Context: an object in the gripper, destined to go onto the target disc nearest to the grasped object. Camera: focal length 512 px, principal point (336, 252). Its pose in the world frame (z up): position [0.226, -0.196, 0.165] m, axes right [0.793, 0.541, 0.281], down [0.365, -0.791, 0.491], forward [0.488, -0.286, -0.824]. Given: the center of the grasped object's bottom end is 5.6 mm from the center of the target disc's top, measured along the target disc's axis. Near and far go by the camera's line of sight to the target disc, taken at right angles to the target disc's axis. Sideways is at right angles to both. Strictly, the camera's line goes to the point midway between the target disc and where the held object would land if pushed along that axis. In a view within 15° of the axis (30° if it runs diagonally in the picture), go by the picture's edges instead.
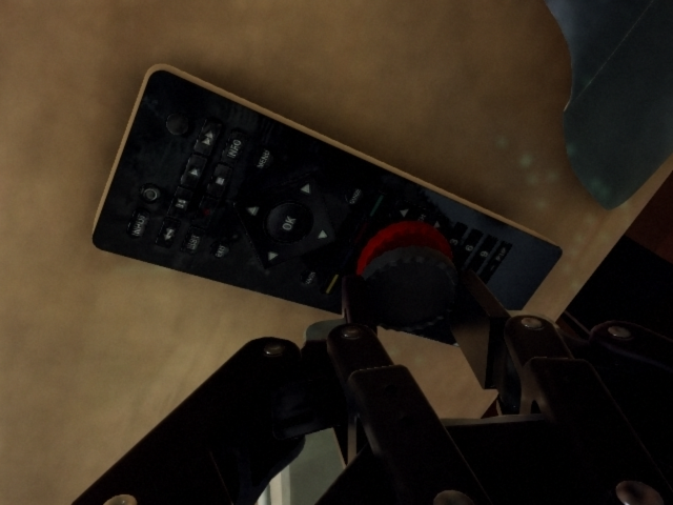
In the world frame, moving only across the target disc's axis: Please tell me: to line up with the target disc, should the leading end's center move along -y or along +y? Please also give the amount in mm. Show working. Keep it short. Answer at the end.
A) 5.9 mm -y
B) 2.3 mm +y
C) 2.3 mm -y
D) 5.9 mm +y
Move right ≈ 2.9 mm, along [0.38, 0.93, 0.00]
Move to the far side ≈ 1.1 mm, along [0.93, -0.38, 0.00]
y: 2.9 × 0.93 + 1.1 × -0.38 = 2.3 mm
Final answer: B
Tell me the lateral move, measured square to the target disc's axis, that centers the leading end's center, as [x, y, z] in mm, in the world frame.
[2.1, 2.2, 0.0]
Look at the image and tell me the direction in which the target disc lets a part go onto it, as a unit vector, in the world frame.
[0.00, 0.00, -1.00]
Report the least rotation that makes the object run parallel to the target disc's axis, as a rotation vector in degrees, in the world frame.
[-14, 6, 0]
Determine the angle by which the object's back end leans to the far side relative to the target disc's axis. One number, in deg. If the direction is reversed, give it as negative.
0
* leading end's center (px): (406, 283)
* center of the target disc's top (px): (408, 271)
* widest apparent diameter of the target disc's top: 98 px
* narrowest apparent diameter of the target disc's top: 74 px
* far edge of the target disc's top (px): (429, 300)
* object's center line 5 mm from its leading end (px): (409, 294)
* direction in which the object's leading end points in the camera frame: [-0.06, -0.63, 0.77]
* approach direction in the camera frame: [-0.28, -0.49, 0.82]
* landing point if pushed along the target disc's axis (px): (400, 274)
